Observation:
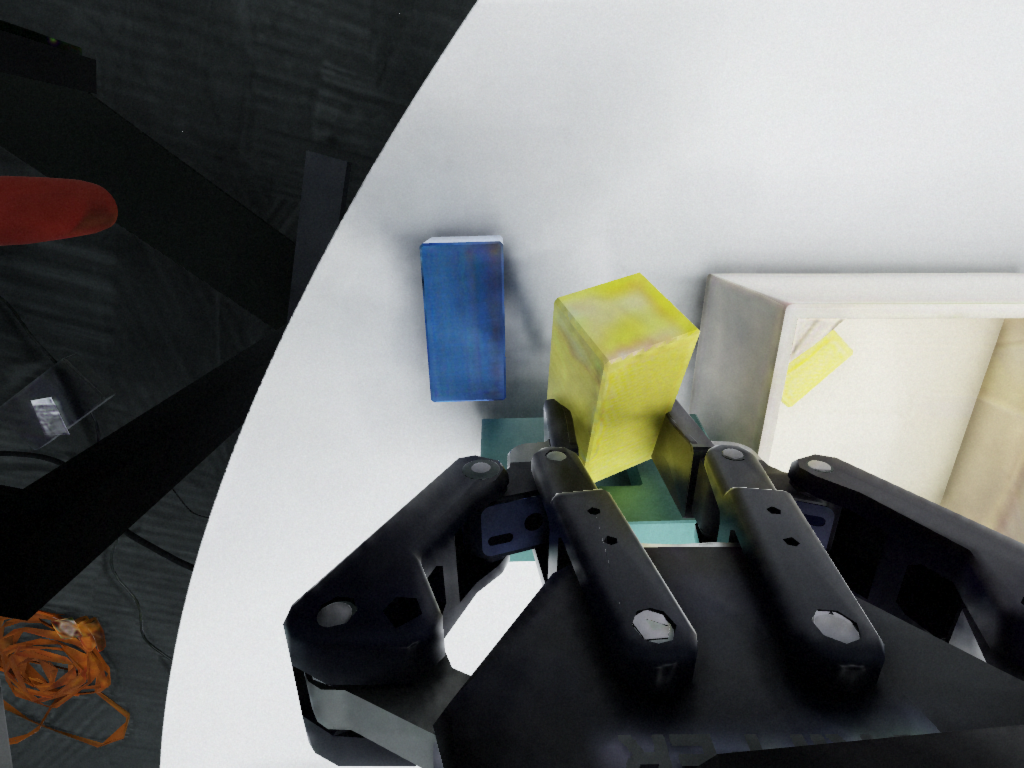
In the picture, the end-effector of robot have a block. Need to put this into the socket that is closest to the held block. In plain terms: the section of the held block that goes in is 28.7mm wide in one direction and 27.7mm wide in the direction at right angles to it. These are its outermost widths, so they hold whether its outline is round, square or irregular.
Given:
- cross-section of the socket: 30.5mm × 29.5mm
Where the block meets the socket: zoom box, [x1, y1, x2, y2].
[450, 230, 750, 530]
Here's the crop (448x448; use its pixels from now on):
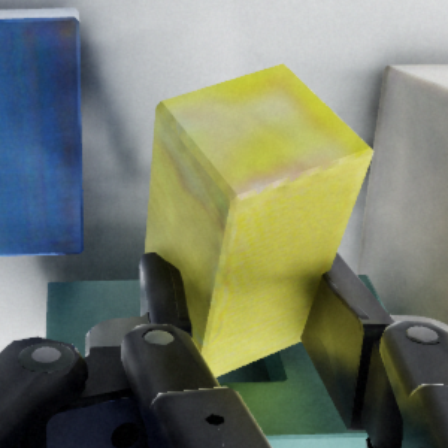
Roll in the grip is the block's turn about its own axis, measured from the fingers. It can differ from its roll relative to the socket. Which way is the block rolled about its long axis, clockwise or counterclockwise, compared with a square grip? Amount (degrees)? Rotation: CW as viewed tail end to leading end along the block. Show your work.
Across its leading end, its midline runs from (167, 338) to (272, 296)
Square in the fingers, that would run from (160, 317) to (281, 316)
So it's rolled about 24° counterclockwise
Final answer: counterclockwise, 24 degrees
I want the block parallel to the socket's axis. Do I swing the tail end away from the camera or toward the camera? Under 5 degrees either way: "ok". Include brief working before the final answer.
If it were straight, the block would be seen about 50° from end-on
It's seen about 36° from end-on
Its tail end leans 50 - 36 = 14° toward the camera, so its leading end points away from the camera
Final answer: away
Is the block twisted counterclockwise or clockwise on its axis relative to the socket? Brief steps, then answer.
Across its leading end, its midline runs from (167, 338) to (272, 296)
Matched to the socket, that would run from (160, 318) to (281, 315)
So it's rolled about 23° counterclockwise
Final answer: counterclockwise
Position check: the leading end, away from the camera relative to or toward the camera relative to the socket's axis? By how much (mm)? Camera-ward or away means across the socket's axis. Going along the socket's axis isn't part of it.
away, 0.5 mm
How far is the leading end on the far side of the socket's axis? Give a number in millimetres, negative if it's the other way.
+0.5
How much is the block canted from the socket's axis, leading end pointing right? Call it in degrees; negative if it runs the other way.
-3
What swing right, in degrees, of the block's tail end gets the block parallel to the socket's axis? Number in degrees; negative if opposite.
-3
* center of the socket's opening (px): (210, 338)
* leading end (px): (220, 316)
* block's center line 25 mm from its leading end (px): (234, 248)
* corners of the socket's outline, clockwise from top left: (142, 301), (261, 298), (288, 381), (152, 384)
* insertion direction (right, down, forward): [0.01, 0.83, 0.56]
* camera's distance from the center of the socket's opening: 18.7 cm
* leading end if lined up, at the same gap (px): (212, 317)
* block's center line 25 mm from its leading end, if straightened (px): (230, 228)
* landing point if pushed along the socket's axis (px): (218, 338)
